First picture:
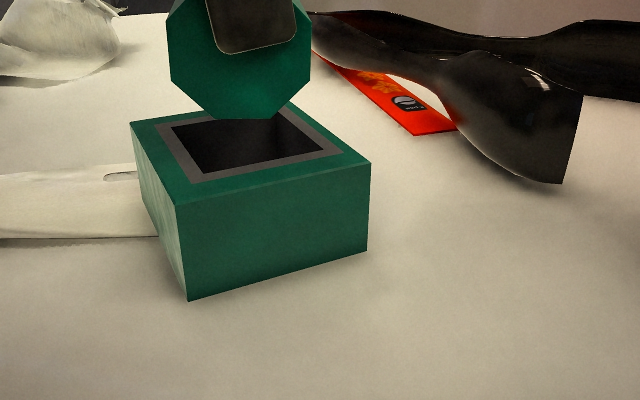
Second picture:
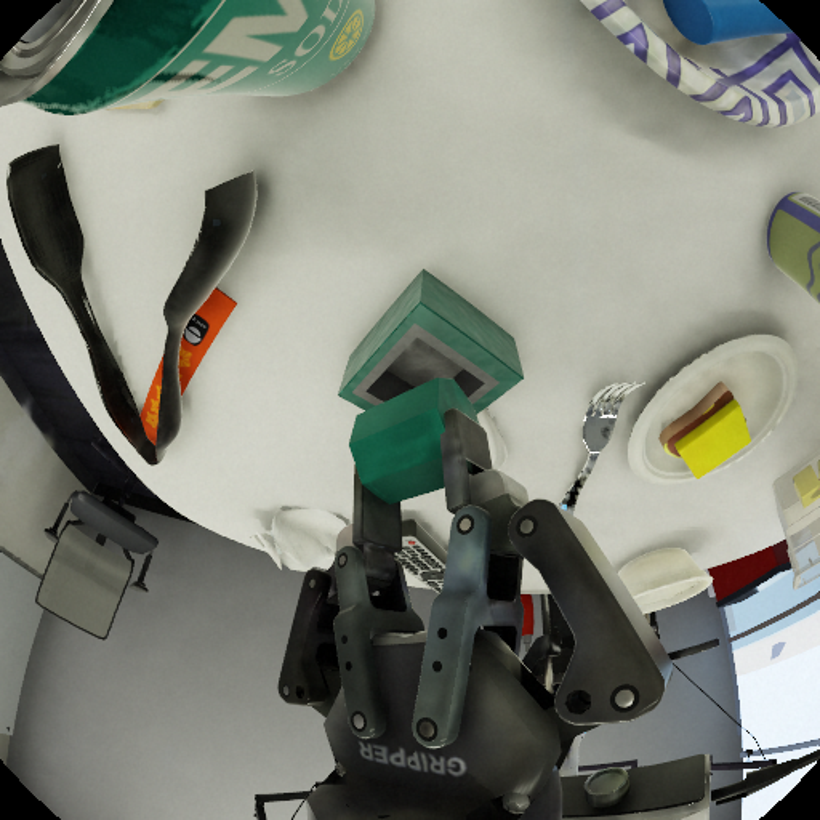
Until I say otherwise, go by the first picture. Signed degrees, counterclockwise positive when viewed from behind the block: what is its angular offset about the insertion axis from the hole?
-19
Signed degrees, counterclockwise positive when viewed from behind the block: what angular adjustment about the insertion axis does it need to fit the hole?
+19
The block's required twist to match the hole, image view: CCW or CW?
CCW
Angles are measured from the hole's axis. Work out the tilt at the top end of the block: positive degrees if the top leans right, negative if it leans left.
+2°
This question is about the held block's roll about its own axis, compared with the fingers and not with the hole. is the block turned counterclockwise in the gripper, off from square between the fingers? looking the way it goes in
no
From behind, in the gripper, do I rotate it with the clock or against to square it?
against
